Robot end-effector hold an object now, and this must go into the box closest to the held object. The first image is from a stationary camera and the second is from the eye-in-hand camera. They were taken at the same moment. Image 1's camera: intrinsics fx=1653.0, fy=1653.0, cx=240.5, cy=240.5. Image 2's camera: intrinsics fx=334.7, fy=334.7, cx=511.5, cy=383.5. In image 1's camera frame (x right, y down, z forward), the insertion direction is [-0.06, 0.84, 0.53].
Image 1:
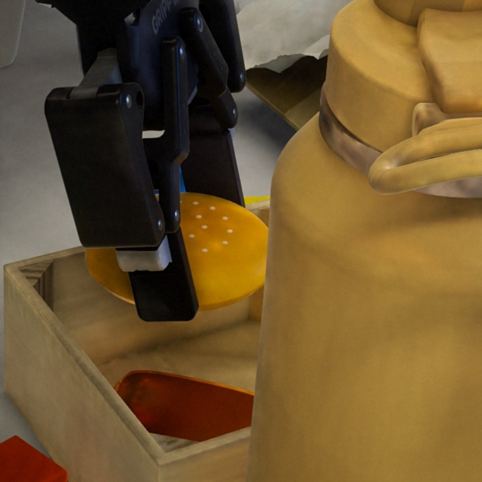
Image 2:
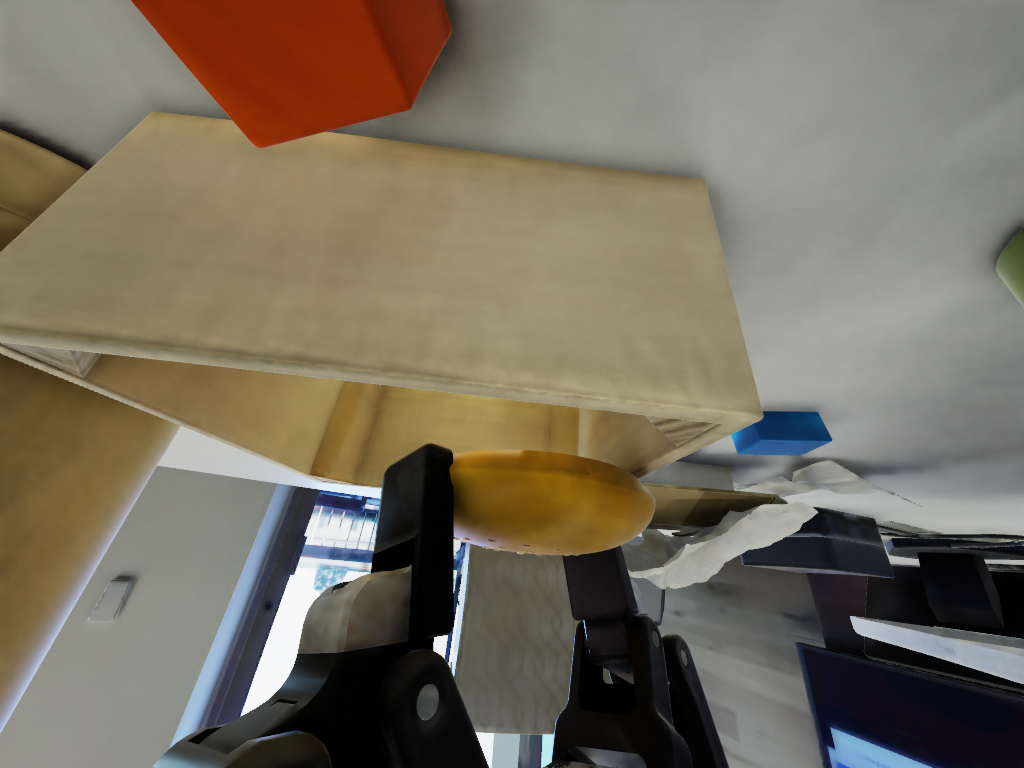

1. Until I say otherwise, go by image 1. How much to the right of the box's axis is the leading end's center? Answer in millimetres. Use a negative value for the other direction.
-21
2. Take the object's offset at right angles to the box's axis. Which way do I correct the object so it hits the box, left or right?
right
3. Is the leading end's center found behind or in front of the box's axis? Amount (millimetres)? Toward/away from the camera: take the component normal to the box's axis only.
Behind, 27 mm
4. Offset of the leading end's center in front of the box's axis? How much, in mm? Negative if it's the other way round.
-27
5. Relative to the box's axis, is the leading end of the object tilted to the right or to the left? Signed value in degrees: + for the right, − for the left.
0.7
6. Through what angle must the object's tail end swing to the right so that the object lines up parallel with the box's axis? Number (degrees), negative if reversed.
0.7
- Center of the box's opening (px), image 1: [234, 312]
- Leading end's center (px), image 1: [181, 265]
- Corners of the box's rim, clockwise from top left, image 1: [15, 266], [289, 200], [464, 359], [164, 453]
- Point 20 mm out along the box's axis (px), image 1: [237, 267]
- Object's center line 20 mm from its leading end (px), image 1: [182, 221]
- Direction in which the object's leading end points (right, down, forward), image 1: [-0.05, 0.85, 0.53]
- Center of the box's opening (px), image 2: [426, 466]
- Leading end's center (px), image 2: [529, 480]
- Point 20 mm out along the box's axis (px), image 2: [413, 531]
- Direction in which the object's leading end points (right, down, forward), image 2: [0.08, -0.89, 0.46]
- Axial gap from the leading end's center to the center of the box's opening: 2 mm
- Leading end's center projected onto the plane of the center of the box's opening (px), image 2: [529, 474]
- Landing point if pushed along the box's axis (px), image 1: [180, 269]
